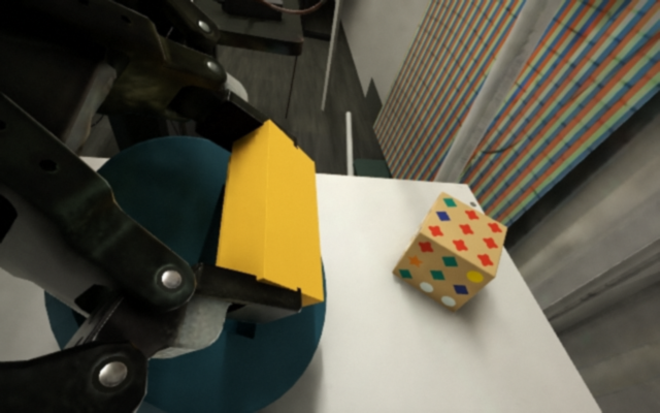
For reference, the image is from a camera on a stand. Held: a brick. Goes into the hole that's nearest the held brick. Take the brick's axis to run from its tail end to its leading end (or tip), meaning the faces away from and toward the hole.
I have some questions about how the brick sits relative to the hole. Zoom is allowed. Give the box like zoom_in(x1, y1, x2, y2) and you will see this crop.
zoom_in(40, 80, 340, 380)
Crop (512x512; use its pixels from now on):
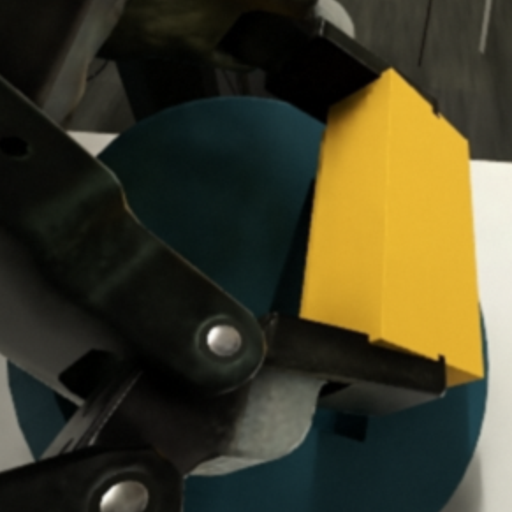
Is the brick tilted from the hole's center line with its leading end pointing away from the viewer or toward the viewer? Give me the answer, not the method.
toward
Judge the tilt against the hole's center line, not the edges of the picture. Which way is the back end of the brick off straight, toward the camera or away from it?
Away from the camera, by 7°.
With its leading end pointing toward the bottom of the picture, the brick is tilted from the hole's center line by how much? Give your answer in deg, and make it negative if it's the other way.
-7
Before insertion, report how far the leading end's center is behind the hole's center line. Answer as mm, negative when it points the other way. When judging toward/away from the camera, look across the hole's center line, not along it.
-5.7
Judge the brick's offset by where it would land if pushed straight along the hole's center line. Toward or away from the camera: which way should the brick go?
Away from the camera
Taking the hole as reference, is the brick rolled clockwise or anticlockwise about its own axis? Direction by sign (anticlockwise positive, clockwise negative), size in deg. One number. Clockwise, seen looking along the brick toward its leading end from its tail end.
+9
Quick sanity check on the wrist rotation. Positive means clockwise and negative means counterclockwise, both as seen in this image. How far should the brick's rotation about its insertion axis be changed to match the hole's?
9°
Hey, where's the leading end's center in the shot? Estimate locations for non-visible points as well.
[352, 249]
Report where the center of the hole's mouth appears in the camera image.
[336, 299]
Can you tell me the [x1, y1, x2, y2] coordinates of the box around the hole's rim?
[238, 177, 399, 443]
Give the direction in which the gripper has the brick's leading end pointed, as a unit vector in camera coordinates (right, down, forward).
[-0.86, 0.33, 0.40]
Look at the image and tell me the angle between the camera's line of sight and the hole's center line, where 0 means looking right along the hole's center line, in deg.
41°
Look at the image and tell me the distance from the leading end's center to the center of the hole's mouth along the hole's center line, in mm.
20.4 mm
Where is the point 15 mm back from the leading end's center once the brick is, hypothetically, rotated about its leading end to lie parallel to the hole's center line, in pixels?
[395, 223]
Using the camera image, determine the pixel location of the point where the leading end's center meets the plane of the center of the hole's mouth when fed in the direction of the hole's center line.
[303, 280]
